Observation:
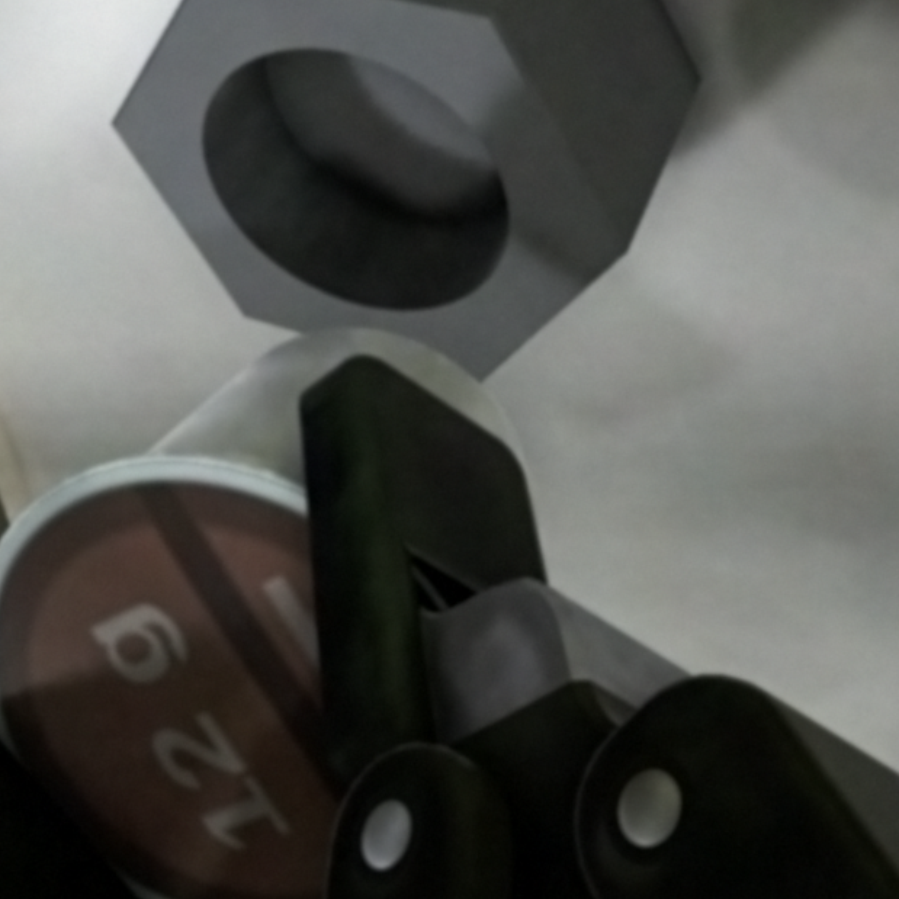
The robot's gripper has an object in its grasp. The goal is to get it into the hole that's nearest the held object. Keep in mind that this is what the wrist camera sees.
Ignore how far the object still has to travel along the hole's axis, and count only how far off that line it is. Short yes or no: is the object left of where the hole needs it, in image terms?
No
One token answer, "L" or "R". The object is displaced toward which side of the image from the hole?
R
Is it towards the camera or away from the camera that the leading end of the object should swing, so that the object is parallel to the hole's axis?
towards
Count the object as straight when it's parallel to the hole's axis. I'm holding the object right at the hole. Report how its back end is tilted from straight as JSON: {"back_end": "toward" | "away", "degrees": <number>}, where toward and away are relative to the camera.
{"back_end": "toward", "degrees": 23}
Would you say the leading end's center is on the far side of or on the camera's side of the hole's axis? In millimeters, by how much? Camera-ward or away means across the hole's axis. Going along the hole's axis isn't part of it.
far side, 8.0 mm
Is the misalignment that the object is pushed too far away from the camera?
Yes
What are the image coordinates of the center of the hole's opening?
(350, 186)
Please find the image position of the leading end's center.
(370, 475)
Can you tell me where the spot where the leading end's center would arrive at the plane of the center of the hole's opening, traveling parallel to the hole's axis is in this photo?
(460, 301)
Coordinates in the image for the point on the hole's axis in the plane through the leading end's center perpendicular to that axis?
(245, 353)
